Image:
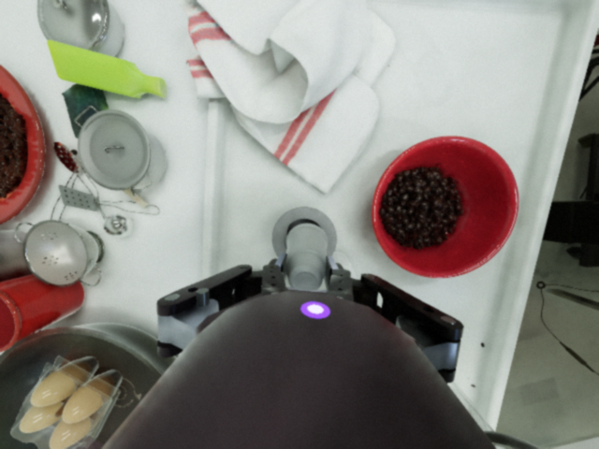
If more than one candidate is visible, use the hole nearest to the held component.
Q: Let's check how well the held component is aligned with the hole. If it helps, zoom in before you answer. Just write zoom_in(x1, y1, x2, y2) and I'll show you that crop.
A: zoom_in(260, 190, 360, 290)
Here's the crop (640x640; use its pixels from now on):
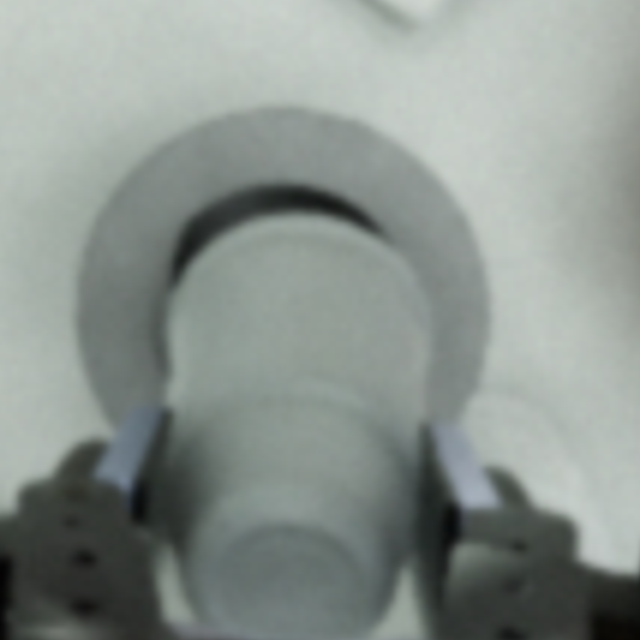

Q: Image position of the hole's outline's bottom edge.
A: x=280, y=447

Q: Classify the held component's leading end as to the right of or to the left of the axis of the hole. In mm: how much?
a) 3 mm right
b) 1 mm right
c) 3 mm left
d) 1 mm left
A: a

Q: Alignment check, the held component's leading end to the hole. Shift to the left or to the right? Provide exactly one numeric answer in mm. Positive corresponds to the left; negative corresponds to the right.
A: 3

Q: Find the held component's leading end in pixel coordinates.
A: x=298, y=333

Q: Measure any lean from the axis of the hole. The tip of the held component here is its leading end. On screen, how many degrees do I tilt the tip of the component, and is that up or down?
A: 15°, down

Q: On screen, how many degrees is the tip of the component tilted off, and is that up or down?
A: 15°, up

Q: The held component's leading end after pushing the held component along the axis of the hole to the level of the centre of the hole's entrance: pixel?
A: x=299, y=321

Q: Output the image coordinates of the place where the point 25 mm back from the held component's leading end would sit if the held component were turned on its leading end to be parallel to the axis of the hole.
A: x=297, y=364

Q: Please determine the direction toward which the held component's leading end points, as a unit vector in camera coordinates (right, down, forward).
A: [0.06, -0.36, 0.93]

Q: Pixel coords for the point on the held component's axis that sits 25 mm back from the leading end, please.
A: x=295, y=403

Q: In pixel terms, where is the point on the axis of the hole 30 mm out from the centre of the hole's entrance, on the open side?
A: x=276, y=350

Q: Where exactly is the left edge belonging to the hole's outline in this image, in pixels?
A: x=148, y=315

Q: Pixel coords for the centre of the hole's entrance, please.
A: x=280, y=317

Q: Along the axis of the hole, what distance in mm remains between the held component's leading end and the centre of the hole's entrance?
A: Hard to tell when looking along the axis: about 0 to 19 mm. A side view would help.

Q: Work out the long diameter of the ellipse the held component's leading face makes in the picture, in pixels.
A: 263 px

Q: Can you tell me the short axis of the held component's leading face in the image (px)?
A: 236 px
